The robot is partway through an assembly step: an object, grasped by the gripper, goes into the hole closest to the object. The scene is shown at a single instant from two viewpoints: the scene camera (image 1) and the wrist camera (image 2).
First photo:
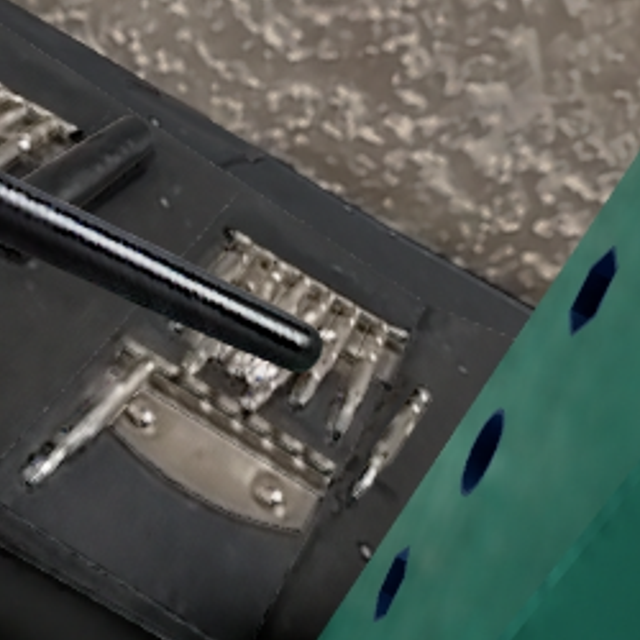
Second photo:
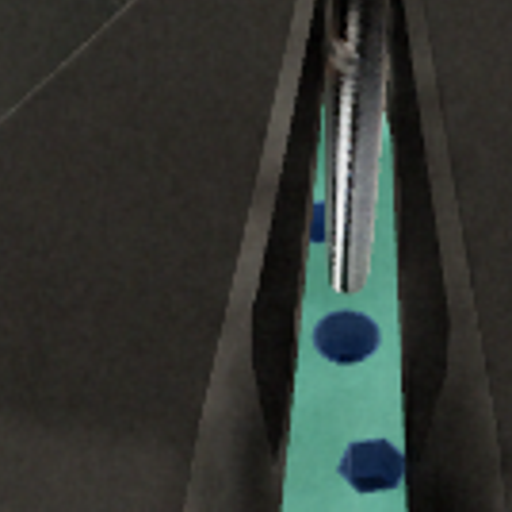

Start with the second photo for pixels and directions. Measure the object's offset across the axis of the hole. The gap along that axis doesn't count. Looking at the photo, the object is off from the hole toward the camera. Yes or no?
Yes
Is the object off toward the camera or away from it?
toward
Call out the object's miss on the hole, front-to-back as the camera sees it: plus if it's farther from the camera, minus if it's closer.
-2 mm
